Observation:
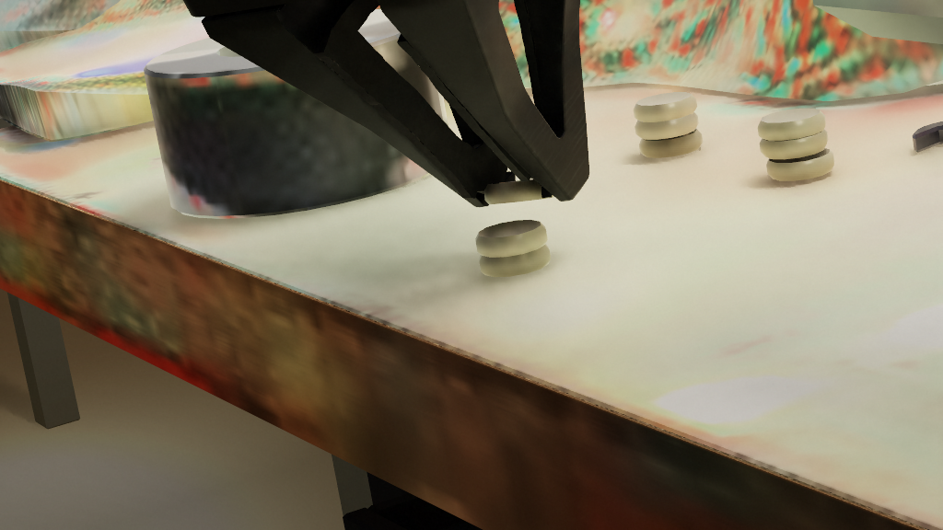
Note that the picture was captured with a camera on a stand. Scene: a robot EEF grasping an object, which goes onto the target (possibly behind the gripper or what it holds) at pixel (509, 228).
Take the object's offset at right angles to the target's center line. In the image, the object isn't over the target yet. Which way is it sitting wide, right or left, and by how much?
Right, 3.7 mm
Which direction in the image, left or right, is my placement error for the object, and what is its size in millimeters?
Right, 3.7 mm
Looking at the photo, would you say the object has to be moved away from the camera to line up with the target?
No
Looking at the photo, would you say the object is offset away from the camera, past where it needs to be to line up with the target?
Yes
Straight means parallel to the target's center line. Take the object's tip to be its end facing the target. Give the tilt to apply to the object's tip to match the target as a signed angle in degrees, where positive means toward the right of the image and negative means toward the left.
+3.3°
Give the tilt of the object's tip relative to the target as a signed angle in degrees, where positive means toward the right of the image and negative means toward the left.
-3.3°
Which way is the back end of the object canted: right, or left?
It's canted right.
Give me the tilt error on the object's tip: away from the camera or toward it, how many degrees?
Toward the camera, 11.4°
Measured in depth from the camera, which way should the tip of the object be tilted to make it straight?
Away from the camera
